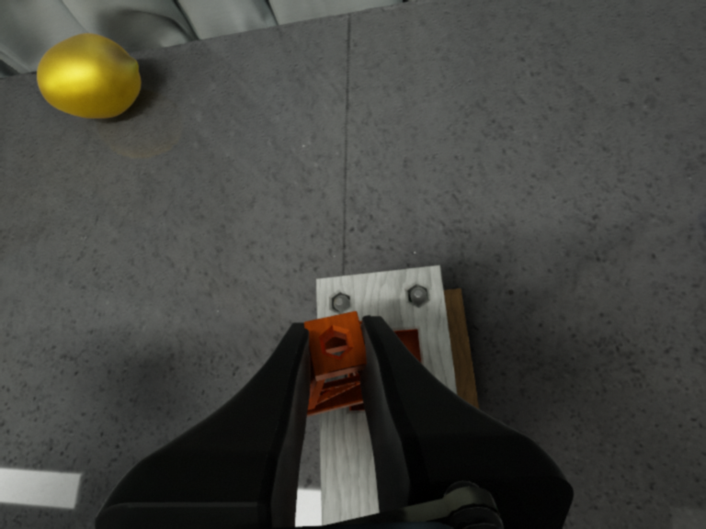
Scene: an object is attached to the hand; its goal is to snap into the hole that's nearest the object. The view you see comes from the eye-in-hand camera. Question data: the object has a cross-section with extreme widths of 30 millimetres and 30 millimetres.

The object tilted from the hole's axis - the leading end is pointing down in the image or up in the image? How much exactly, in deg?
8.6° down

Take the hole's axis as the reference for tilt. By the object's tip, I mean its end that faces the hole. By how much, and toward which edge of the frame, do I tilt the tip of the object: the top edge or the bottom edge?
8.6° toward the top edge

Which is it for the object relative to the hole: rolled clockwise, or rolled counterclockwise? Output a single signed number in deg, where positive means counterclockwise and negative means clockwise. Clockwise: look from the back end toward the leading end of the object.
11.1

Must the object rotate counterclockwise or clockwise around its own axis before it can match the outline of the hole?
Clockwise
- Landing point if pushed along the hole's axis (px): [340, 370]
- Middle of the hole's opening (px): [383, 369]
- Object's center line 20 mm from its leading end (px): [335, 357]

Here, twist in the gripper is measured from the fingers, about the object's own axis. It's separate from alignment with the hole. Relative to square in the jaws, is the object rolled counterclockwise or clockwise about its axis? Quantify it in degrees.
11.5° counterclockwise

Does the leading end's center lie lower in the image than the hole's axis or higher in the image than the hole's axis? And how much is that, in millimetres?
0 mm

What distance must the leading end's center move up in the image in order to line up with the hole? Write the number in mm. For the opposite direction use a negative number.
0
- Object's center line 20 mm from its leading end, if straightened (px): [321, 366]
